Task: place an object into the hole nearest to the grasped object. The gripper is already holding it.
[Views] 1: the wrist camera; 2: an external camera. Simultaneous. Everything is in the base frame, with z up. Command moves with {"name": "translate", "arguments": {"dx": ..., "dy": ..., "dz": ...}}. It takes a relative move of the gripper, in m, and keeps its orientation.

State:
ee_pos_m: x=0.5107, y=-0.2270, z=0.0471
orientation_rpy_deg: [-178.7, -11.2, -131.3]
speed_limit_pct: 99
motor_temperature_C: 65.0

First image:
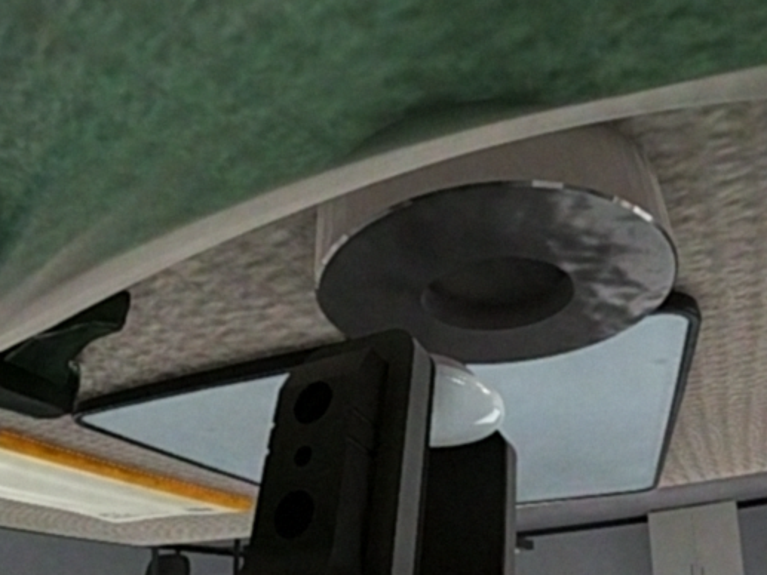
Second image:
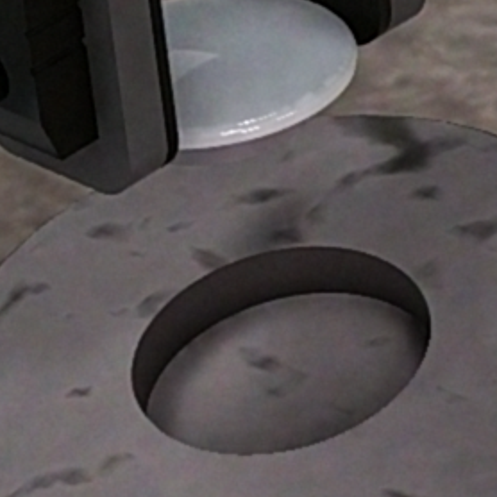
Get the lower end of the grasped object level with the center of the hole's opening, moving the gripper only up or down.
{"name": "translate", "arguments": {"dx": 0.0000, "dy": 0.0000, "dz": -0.0180}}
